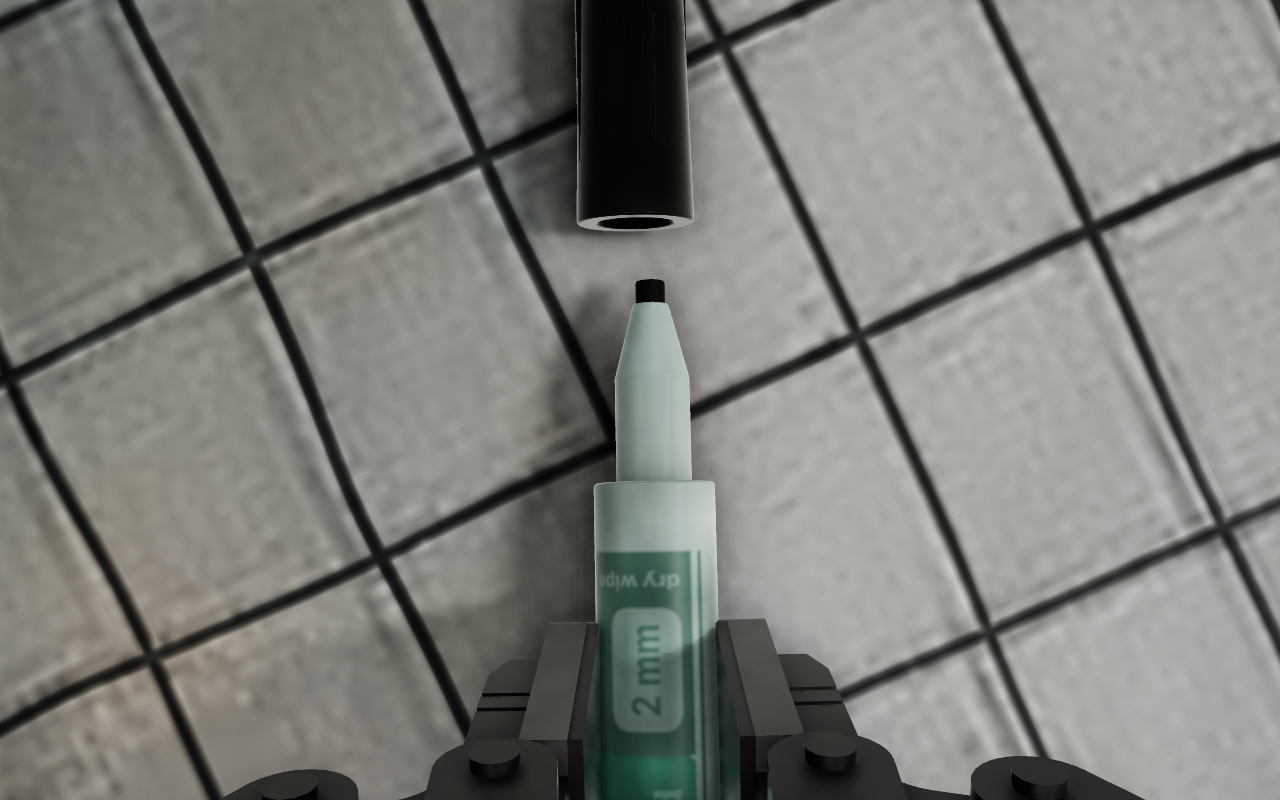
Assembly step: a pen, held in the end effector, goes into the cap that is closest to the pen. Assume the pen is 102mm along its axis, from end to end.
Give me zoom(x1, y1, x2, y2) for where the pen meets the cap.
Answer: zoom(460, 170, 780, 490)
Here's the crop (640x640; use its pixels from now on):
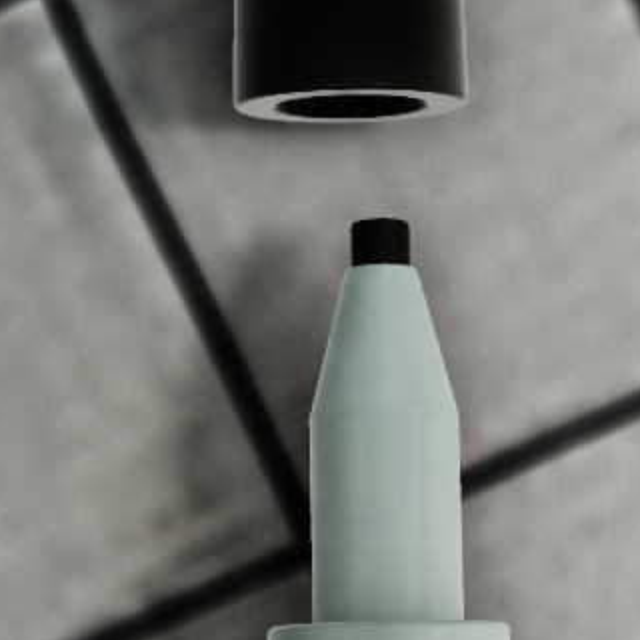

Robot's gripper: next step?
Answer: Tilt the pen's tail end 7 deg farther from the camera, pivoting on its leading end. Shift the pen 1.8 mm left. Then push it straight in.

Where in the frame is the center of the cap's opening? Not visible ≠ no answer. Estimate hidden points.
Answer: (350, 106)

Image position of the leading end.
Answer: (380, 224)

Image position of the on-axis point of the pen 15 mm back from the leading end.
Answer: (384, 444)

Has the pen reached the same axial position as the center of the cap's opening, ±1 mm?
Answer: No

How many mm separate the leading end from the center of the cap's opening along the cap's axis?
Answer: 8.0 mm

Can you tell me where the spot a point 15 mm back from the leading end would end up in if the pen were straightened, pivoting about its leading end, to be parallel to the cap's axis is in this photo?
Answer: (384, 445)
